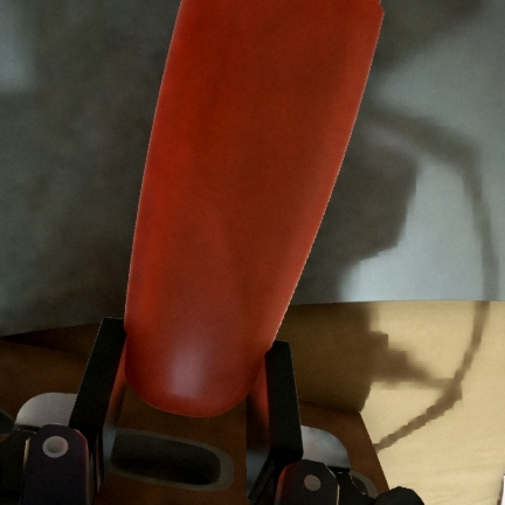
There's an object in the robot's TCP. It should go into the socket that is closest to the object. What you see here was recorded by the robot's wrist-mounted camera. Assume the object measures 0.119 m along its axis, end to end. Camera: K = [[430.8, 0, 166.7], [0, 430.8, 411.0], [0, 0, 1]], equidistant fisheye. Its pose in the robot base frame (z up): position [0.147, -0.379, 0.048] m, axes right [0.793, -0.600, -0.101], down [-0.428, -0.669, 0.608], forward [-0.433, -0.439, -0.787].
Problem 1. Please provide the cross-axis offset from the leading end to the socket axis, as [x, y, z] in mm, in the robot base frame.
[0.1, -0.1, -0.2]

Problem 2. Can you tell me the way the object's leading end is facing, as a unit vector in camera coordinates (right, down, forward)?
[-0.21, 0.80, 0.56]

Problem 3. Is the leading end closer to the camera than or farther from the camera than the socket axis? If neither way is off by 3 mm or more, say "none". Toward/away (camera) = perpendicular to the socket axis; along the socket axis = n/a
none

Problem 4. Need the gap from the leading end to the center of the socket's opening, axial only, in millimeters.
21 mm

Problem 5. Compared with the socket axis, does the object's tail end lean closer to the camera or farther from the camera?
Farther

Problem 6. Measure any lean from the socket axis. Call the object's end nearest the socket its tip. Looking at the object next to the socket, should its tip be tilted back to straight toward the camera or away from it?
Its tip should be tilted back away from the camera.

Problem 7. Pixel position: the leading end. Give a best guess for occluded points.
(177, 407)

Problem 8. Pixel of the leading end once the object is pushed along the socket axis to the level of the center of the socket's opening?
(164, 459)

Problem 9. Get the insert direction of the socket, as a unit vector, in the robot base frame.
[-0.74, -0.67, 0.00]

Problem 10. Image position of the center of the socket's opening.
(165, 458)

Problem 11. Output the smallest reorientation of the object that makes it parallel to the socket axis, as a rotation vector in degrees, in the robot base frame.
[3, -3, 1]

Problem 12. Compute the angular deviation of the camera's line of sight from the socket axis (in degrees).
46°

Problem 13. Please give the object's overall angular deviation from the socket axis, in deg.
4°
